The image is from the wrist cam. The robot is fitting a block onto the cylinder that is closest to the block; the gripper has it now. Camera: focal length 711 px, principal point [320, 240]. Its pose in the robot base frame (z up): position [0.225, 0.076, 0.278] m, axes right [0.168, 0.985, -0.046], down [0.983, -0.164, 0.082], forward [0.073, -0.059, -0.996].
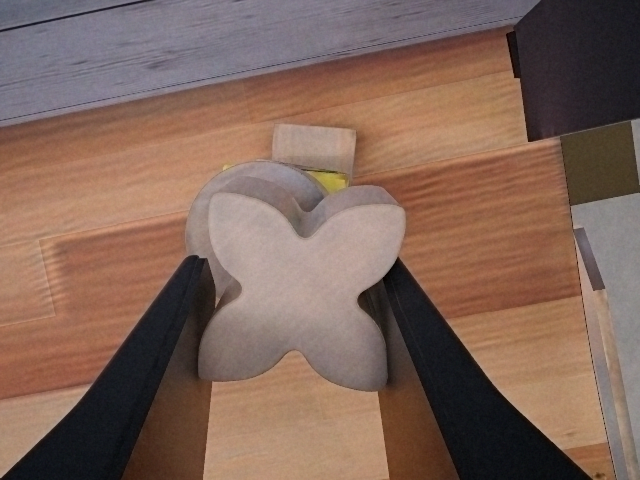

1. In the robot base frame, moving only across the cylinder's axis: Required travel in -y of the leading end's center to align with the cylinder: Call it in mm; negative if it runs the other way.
9
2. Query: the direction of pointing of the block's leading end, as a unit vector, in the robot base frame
[-0.10, -0.04, -0.99]
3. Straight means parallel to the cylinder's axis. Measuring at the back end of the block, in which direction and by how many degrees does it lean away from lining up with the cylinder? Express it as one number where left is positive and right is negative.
-3°
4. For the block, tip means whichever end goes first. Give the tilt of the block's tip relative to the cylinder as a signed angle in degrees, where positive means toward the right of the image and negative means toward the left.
-3°
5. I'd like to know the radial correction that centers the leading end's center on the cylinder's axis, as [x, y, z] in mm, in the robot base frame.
[-3.1, -8.9, 0.0]
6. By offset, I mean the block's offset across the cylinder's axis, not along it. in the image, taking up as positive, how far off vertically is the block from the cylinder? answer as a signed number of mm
-2 mm
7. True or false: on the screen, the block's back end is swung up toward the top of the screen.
False
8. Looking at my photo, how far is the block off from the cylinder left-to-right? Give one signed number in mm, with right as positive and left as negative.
+9 mm
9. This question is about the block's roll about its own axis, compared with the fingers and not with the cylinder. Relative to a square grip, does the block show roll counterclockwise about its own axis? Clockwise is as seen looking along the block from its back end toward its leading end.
No
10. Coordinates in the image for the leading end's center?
[302, 256]
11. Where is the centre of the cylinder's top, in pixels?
[260, 237]
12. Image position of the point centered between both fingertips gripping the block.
[284, 268]
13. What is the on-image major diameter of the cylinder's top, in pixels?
153 px
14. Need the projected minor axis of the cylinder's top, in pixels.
150 px
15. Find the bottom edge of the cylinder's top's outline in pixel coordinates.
[260, 313]
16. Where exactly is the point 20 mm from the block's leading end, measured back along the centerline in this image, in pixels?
[300, 286]
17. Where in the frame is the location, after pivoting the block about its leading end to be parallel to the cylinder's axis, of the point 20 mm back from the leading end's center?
[291, 273]
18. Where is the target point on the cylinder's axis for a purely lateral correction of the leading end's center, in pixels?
[244, 247]
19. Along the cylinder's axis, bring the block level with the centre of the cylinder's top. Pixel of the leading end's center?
[310, 245]
